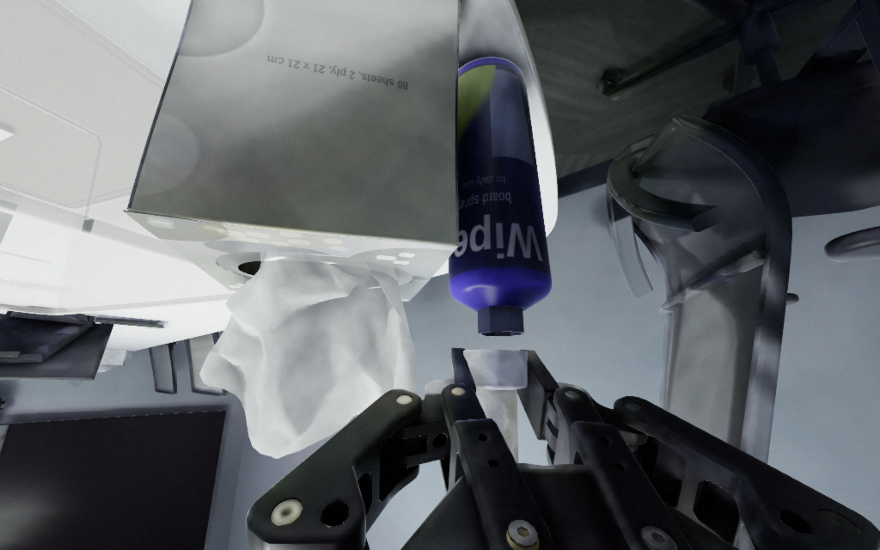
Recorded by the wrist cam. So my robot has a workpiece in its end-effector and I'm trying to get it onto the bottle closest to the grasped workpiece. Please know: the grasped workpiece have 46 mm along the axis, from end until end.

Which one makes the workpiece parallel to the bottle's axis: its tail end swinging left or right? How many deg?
1 degree right
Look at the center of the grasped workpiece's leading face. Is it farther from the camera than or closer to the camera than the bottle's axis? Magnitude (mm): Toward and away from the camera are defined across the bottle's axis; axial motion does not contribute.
Hard to tell from this view: somewhere between 12.0 mm closer and 5.0 mm farther. I'd look again from closer, or from another side.
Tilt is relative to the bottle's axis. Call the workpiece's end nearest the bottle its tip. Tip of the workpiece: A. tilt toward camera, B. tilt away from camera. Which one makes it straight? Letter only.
B
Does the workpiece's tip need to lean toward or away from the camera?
It needs to lean away from the camera.
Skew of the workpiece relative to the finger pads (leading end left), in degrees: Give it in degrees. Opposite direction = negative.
0
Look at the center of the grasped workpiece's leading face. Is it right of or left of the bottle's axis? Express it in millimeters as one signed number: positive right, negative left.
-3.4
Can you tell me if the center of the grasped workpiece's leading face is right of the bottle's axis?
no
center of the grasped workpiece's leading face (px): (494, 351)
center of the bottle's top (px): (501, 334)
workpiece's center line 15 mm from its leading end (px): (495, 385)
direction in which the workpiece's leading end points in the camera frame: [0.02, -0.97, 0.24]
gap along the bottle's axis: 8.8 mm
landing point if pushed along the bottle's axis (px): (494, 331)
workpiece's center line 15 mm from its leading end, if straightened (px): (496, 385)
